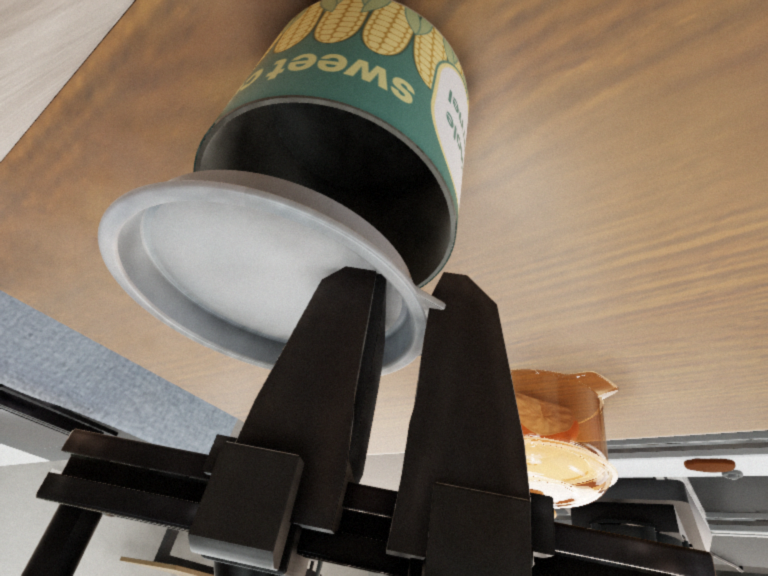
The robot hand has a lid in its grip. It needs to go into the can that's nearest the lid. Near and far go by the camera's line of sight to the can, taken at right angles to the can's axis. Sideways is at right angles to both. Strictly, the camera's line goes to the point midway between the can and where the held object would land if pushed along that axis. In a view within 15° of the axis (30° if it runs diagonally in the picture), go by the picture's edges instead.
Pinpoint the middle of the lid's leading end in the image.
(280, 277)
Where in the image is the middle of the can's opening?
(324, 222)
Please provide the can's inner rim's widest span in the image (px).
262 px
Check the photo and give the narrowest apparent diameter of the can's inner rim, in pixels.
181 px
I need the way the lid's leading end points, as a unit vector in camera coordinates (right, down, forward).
[0.19, -0.81, 0.56]
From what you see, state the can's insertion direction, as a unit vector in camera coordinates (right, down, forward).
[0.17, -0.77, 0.61]
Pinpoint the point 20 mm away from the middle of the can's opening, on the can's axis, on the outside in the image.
(301, 284)
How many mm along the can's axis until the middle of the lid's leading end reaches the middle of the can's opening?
20 mm
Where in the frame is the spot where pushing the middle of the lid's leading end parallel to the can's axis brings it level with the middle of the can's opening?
(306, 215)
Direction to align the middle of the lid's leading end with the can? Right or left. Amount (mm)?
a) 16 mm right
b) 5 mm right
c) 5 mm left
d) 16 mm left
b
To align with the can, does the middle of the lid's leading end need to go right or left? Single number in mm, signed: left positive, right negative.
-5
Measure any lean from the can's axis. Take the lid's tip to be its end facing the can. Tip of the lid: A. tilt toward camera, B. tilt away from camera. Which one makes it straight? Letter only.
B
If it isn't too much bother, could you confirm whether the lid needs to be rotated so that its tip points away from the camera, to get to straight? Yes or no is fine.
Yes
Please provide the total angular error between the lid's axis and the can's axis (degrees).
4°
